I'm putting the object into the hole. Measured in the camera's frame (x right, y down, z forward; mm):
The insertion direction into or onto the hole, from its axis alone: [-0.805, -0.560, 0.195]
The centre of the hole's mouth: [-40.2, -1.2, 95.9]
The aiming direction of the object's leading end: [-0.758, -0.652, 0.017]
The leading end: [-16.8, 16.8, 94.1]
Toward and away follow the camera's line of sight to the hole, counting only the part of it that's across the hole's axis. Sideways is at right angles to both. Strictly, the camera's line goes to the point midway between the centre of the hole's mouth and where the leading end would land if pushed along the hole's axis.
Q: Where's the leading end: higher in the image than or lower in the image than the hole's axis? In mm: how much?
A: 0.4 mm lower
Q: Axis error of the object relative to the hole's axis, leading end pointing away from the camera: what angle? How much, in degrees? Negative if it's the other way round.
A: -11
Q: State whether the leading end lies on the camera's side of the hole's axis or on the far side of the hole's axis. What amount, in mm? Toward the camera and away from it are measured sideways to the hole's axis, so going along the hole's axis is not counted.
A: 4.2 mm to the far side
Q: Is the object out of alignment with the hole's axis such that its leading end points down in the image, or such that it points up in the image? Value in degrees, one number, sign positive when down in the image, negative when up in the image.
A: -3
